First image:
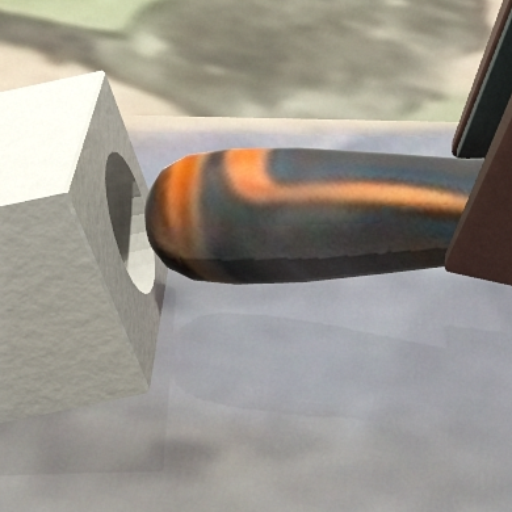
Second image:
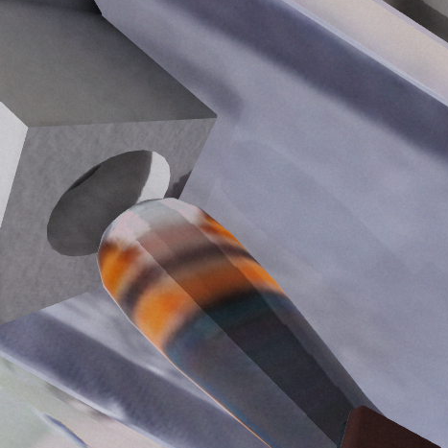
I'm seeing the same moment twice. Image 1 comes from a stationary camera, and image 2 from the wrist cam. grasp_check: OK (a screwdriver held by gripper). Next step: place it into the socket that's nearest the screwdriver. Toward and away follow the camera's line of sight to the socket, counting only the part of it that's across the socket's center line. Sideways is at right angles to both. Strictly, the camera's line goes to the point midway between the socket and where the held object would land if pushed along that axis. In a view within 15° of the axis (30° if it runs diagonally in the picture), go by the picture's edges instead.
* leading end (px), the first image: (151, 218)
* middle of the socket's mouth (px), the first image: (131, 223)
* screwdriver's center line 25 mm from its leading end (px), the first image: (269, 215)
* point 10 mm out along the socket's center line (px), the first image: (178, 213)
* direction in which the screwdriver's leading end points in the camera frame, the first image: [-0.99, 0.02, 0.10]
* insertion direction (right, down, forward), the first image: [-0.98, 0.20, 0.03]
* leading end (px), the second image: (126, 217)
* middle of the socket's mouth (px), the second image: (114, 204)
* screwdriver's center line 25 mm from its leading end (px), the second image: (205, 299)
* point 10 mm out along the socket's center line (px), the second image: (144, 233)
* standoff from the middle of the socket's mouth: 4 mm
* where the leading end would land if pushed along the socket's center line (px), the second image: (113, 205)
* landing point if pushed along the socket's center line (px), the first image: (131, 223)

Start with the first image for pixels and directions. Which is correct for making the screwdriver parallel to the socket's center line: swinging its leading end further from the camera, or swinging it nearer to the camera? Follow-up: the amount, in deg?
6° nearer

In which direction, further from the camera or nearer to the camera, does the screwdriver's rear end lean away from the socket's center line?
nearer

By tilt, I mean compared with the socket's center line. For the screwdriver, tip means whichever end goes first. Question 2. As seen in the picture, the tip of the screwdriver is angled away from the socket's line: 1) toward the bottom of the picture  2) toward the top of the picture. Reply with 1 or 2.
2

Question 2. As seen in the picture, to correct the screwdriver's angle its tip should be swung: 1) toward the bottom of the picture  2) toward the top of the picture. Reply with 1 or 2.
1

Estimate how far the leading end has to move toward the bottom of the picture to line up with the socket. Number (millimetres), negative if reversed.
0

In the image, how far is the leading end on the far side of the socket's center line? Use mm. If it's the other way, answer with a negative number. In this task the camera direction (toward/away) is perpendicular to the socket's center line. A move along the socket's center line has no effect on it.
0

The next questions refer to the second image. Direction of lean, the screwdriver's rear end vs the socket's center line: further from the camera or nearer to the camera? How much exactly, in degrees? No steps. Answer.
11° further

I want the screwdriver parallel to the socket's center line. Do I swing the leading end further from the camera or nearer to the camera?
further
